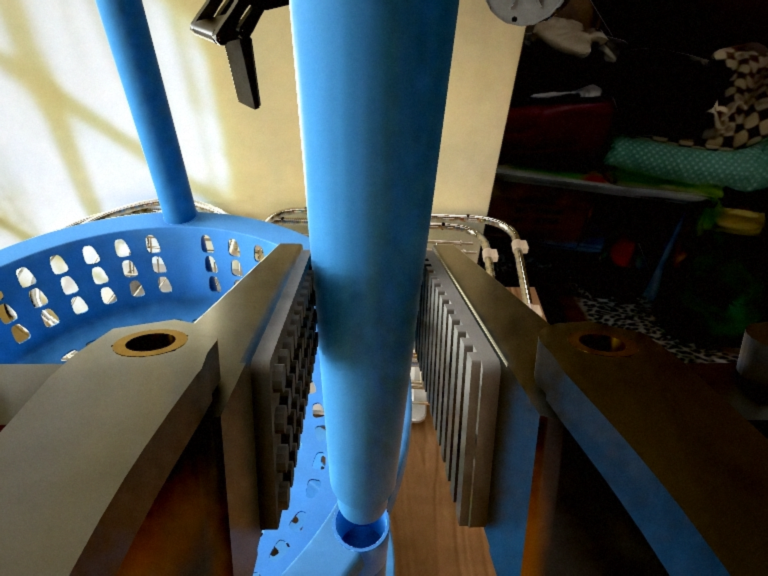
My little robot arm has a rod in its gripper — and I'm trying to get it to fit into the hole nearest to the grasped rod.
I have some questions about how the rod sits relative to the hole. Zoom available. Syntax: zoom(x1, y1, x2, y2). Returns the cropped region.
zoom(220, 326, 470, 576)
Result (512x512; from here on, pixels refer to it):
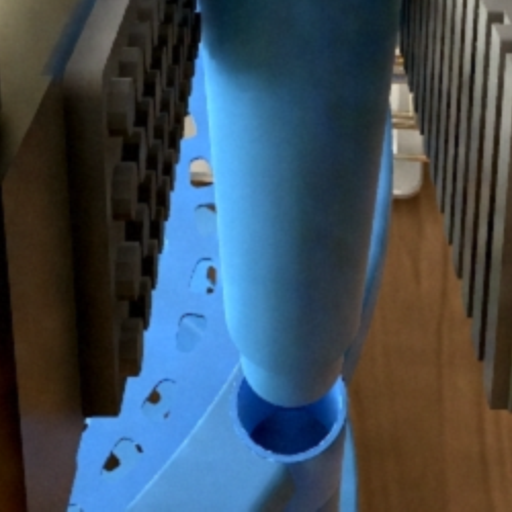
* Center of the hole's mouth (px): (288, 401)
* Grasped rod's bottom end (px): (292, 356)
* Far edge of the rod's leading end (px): (291, 306)
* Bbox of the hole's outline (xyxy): [237, 352, 339, 454]
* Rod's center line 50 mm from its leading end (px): (295, 204)
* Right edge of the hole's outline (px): (339, 399)
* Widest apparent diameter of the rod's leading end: 103 px
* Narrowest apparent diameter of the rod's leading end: 101 px
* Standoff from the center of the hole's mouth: 31 mm
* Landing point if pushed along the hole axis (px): (293, 431)
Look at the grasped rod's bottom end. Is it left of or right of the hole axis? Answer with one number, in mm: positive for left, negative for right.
-1
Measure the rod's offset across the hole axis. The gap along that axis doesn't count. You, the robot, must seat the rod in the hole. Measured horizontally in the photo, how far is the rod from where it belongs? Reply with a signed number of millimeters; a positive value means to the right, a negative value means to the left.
+1 mm
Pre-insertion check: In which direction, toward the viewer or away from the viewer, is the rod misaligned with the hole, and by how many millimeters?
Toward the viewer, 6 mm
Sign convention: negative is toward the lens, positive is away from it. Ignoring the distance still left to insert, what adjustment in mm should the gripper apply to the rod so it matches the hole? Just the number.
6
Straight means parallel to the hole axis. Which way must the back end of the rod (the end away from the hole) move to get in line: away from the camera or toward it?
Away from the camera
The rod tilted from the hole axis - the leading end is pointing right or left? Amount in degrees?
Left, 1°
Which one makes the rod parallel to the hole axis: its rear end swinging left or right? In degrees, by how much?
Left, 1°
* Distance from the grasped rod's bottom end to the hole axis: 6 mm
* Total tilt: 3°
